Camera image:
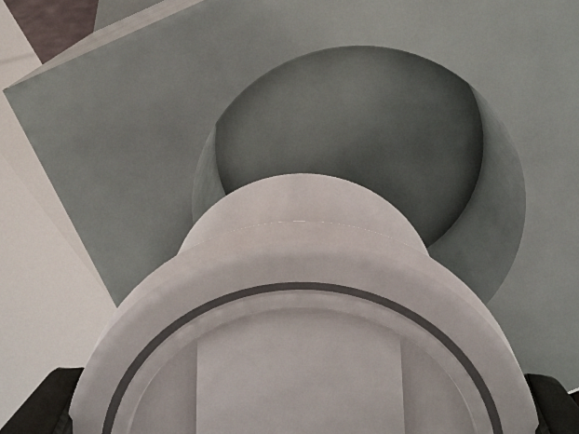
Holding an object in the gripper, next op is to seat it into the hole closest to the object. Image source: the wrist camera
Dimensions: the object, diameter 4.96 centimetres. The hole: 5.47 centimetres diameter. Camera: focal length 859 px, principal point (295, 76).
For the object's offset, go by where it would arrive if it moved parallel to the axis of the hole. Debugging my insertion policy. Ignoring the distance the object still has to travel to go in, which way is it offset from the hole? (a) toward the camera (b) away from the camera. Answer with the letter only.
b
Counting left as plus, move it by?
-9 mm
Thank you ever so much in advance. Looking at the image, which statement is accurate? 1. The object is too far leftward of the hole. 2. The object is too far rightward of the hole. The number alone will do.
1
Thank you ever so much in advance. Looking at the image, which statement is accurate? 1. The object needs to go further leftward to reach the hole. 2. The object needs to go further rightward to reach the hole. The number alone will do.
2
